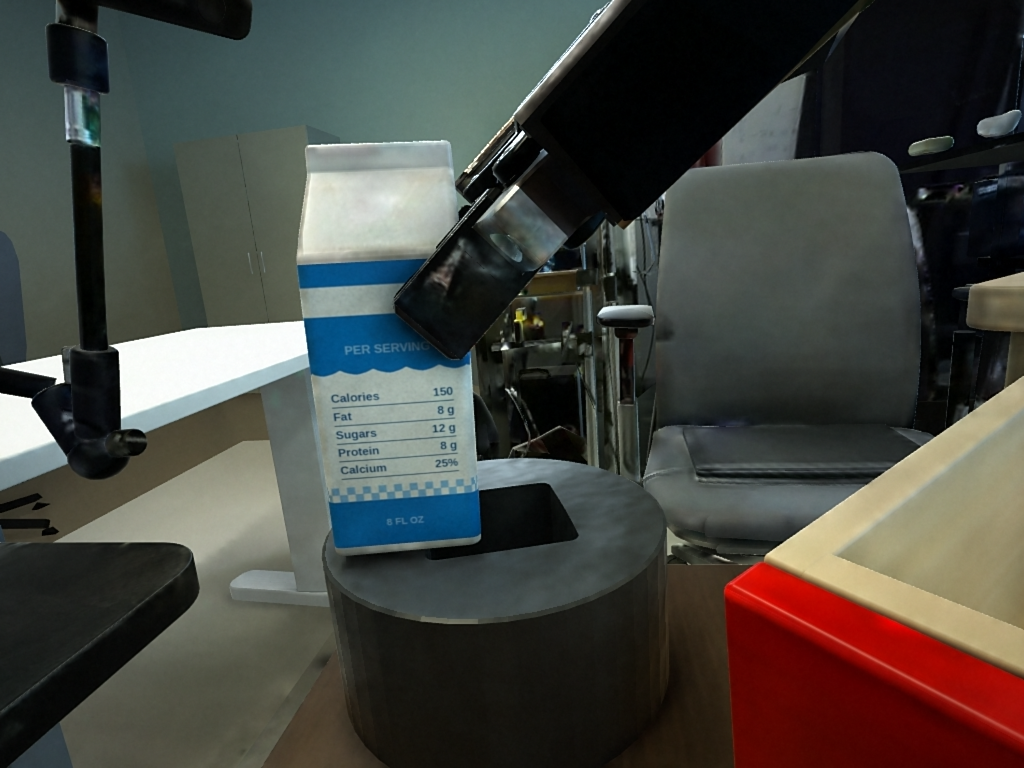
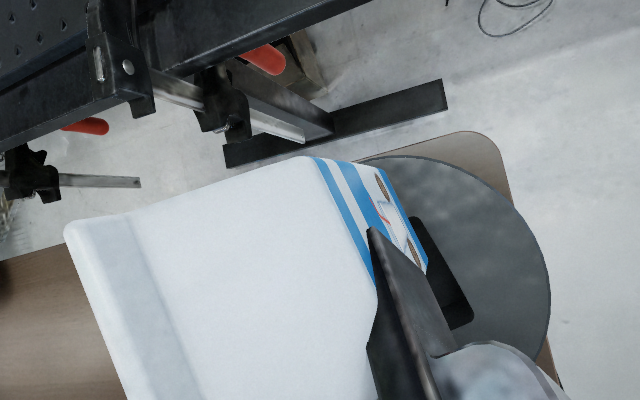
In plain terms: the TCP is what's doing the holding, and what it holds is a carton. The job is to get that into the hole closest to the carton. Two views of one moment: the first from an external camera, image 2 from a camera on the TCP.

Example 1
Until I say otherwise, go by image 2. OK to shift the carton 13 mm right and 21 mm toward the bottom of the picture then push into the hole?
Not yet. Twist the carton 4° counterclockwise, as seen from its rear end. Then make that move, and guide it straight in.
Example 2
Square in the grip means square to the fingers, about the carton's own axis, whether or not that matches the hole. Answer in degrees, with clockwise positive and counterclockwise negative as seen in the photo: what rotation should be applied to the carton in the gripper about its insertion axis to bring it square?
-8°
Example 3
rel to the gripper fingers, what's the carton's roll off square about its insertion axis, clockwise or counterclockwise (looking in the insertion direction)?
clockwise
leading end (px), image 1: [414, 520]
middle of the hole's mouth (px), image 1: [494, 516]
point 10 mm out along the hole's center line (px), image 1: [492, 486]
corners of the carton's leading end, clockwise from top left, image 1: [359, 499], [477, 489], [481, 545], [333, 559]
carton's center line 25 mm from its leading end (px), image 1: [406, 440]
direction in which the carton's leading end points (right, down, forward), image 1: [0.05, 0.97, 0.22]
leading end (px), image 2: [361, 234]
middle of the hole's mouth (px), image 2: [395, 288]
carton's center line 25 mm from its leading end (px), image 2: [342, 246]
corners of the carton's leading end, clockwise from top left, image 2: [299, 210], [383, 166], [430, 262], [340, 298]
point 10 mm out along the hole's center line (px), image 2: [391, 296]
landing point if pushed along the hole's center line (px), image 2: [362, 233]
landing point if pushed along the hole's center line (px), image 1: [415, 528]
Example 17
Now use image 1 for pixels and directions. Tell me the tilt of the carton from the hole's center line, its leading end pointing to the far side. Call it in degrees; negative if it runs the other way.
0
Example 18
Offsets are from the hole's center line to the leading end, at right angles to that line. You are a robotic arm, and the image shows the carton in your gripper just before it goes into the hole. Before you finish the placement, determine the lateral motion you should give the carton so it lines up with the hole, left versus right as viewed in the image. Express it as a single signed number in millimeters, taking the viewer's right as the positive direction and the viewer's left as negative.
+24 mm
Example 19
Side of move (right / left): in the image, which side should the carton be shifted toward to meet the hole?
Right
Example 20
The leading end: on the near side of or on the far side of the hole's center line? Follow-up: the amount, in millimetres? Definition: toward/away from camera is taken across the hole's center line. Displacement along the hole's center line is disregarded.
1 mm to the near side
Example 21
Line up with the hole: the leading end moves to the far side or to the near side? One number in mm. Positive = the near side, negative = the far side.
-1
